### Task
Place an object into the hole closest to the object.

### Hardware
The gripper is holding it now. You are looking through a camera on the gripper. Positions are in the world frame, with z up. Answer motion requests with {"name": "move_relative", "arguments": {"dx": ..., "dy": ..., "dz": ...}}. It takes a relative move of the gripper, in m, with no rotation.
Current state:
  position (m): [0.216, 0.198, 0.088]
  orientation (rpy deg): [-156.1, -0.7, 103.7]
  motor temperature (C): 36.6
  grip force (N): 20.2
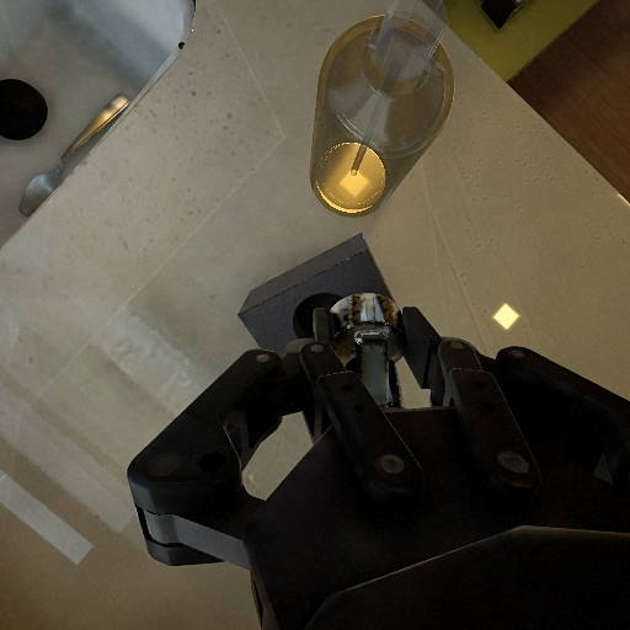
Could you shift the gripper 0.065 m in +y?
{"name": "move_relative", "arguments": {"dx": 0.000, "dy": 0.065, "dz": 0.000}}
